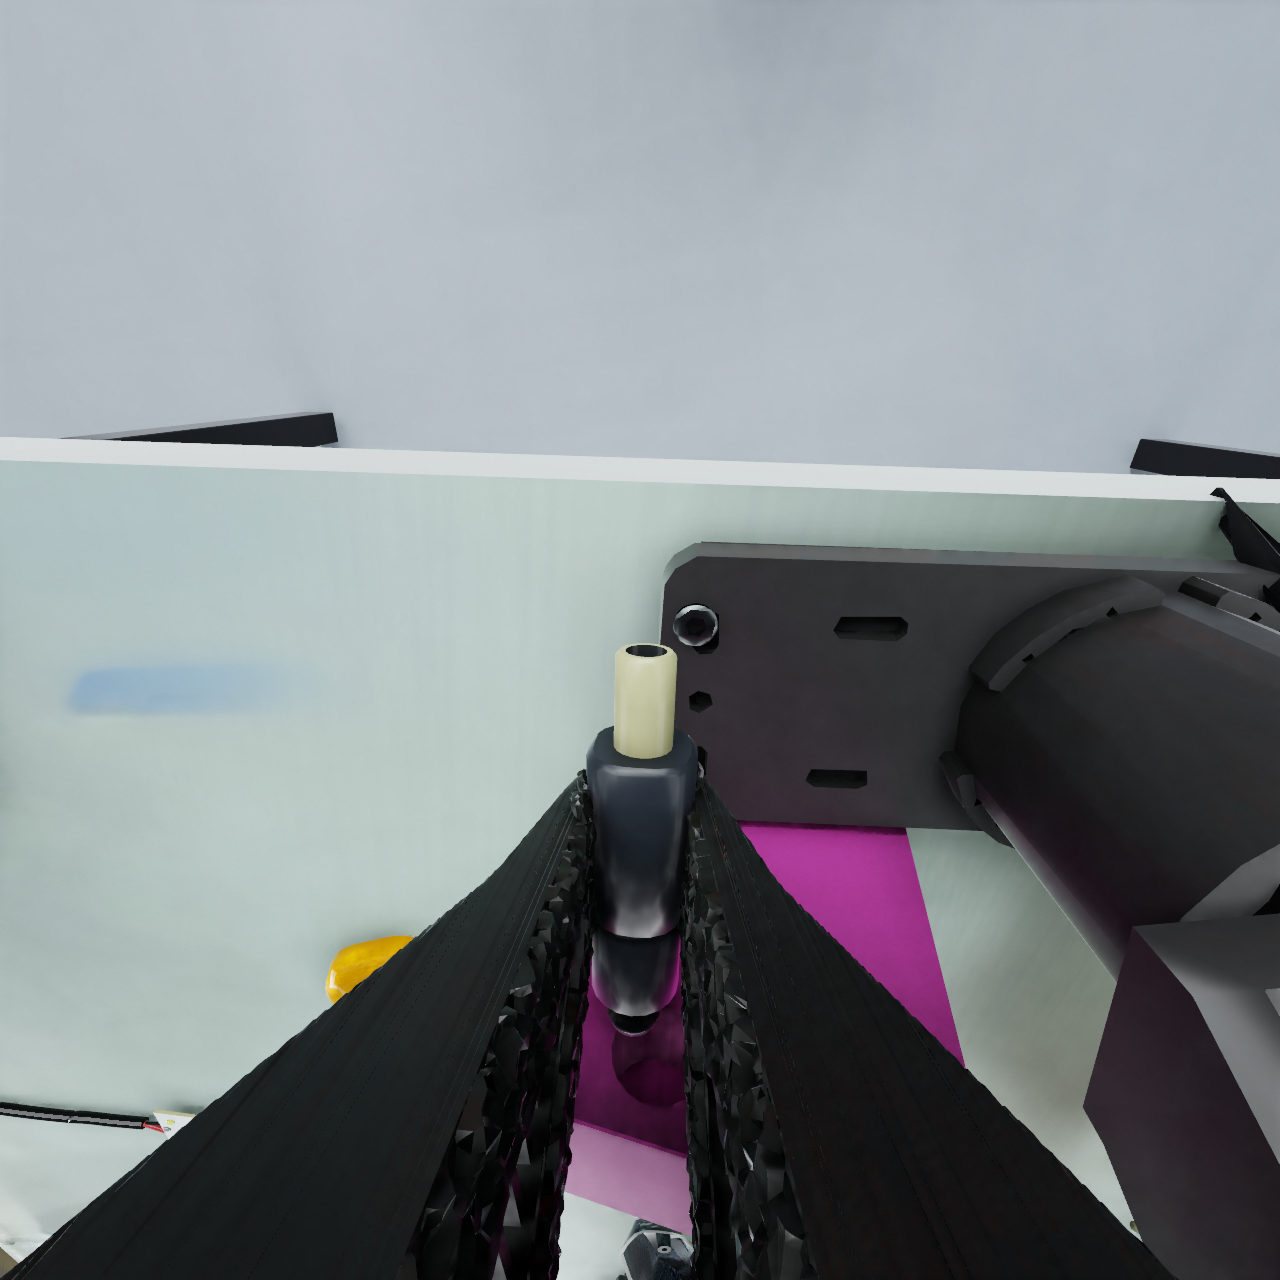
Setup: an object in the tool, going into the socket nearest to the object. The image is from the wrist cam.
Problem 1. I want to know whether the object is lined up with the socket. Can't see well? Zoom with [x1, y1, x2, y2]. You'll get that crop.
[430, 720, 910, 1200]
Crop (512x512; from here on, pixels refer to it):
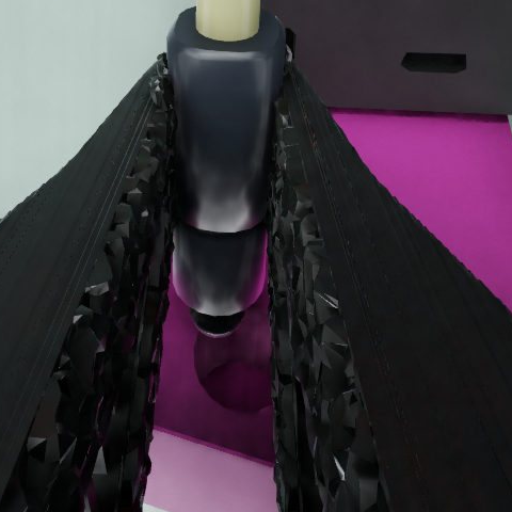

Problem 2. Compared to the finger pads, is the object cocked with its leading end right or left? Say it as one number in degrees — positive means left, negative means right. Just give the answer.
0.5

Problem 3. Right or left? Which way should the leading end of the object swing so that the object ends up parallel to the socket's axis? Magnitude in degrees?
left, 1.4°

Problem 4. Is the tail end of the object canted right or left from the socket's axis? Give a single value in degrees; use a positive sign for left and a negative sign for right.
1.4

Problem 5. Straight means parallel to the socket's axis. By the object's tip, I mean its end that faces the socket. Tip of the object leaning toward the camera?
Yes

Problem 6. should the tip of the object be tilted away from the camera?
yes

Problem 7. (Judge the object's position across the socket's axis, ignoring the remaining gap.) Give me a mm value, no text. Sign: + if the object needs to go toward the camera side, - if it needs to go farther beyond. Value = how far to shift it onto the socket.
4.0

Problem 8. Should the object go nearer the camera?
Yes

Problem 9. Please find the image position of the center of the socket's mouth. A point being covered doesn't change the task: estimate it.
(243, 354)

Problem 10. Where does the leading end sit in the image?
(217, 315)

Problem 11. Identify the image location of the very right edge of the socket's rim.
(293, 360)

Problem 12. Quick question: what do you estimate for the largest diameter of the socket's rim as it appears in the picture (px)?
108 px

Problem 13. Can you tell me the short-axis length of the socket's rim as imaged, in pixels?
98 px

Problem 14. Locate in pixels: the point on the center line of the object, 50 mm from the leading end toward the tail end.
(226, 43)

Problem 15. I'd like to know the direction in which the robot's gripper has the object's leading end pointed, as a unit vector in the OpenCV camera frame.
[-0.03, 0.96, 0.27]

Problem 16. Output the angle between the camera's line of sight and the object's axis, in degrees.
40.6°

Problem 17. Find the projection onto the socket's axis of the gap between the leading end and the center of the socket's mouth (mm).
2.7 mm

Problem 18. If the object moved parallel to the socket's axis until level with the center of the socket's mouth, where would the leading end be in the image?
(216, 325)

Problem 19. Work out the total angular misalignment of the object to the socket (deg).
9.2°
